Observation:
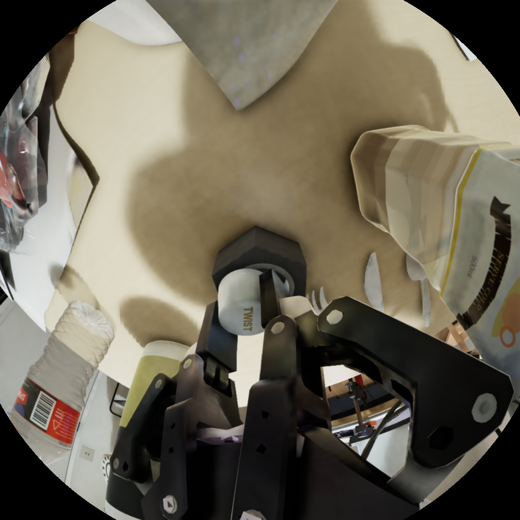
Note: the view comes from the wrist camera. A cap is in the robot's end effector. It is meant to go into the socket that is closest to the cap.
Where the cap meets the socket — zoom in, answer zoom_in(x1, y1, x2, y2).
zoom_in(190, 190, 350, 350)
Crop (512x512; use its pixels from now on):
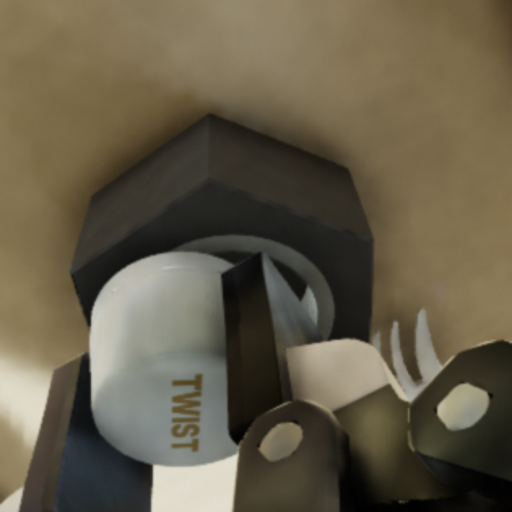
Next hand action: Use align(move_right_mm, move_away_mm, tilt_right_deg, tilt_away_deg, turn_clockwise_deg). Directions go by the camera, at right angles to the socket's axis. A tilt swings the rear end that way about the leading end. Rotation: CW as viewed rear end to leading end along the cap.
align(9.3, 1.9, -5, -1, 0)
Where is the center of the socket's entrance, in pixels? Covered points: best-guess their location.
(229, 324)
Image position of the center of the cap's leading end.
(178, 323)
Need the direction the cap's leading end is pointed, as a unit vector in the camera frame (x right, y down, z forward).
[-0.10, -0.56, 0.83]
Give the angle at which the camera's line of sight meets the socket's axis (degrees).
42°
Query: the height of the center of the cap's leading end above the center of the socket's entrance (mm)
2 mm
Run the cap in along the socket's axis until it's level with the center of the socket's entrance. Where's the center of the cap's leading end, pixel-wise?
(178, 316)
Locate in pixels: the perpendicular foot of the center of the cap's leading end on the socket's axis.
(229, 332)
